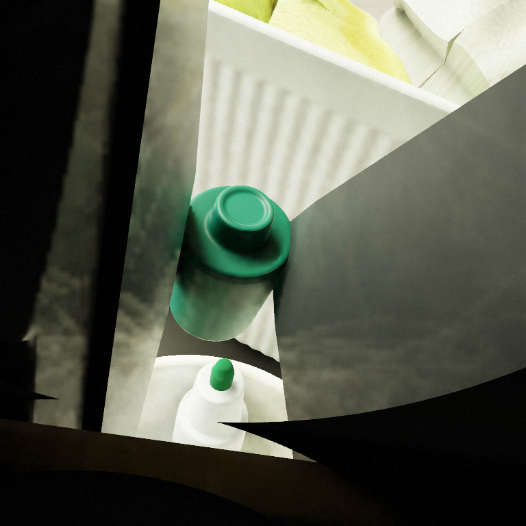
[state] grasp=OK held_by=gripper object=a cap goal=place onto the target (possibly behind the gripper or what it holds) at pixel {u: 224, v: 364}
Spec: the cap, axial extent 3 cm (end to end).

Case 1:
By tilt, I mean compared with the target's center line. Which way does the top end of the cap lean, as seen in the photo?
Right
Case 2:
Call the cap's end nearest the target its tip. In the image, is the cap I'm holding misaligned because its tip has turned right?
No
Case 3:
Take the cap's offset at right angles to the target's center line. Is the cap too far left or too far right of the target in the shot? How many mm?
Left, 5.3 mm
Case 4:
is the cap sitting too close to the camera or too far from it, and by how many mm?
too far from the camera, 1.9 mm
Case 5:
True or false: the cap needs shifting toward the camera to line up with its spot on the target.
True
